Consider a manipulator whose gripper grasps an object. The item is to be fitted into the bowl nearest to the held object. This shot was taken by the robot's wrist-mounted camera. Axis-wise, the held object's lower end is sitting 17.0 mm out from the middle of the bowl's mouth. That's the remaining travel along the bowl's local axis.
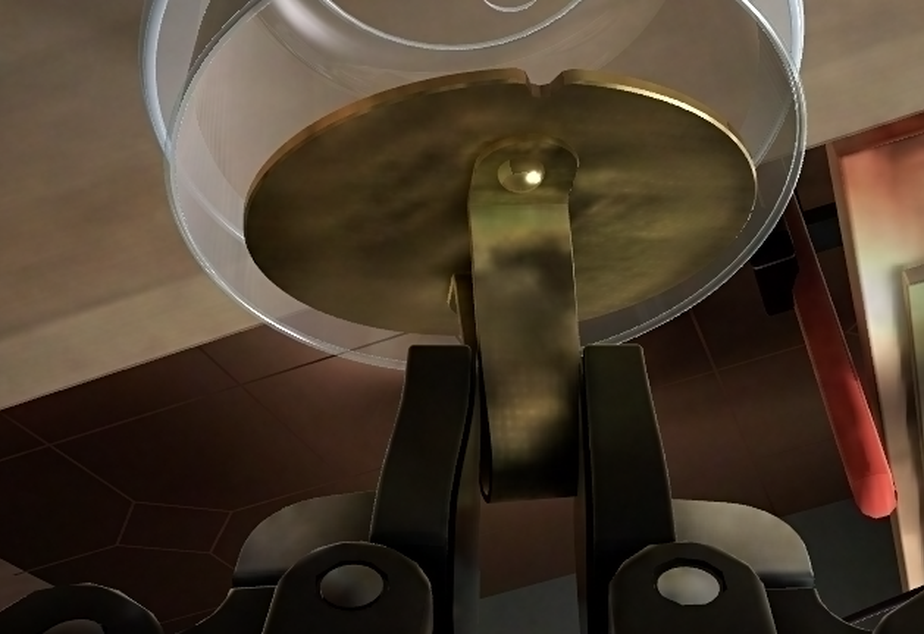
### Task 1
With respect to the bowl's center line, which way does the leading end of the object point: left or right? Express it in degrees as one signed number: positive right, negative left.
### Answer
1
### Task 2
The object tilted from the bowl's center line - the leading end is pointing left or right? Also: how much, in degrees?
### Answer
Right, 1°
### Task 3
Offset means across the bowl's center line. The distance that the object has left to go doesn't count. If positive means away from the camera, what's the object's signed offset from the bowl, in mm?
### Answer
-13.6 mm
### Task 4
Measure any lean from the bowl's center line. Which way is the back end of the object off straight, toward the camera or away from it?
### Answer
Away from the camera, by 12°.
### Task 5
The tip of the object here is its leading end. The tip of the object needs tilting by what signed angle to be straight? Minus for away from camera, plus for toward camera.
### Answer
-12°
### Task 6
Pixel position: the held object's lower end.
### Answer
[504, 220]
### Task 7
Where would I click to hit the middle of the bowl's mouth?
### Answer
[496, 194]
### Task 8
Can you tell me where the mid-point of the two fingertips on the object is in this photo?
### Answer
[532, 419]
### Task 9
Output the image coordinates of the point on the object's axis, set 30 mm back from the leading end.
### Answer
[531, 462]
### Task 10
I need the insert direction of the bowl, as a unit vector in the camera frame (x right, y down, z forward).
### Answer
[-0.13, -0.79, 0.59]
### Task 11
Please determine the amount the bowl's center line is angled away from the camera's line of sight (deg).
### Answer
47°
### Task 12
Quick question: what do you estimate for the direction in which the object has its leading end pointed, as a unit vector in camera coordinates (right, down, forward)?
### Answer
[-0.12, -0.90, 0.41]
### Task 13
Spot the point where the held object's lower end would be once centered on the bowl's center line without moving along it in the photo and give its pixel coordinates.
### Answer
[509, 291]
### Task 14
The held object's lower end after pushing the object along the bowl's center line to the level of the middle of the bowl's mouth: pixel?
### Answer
[490, 121]
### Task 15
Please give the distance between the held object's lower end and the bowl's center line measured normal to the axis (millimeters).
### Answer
13.6 mm
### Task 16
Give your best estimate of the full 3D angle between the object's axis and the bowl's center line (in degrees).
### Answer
12°
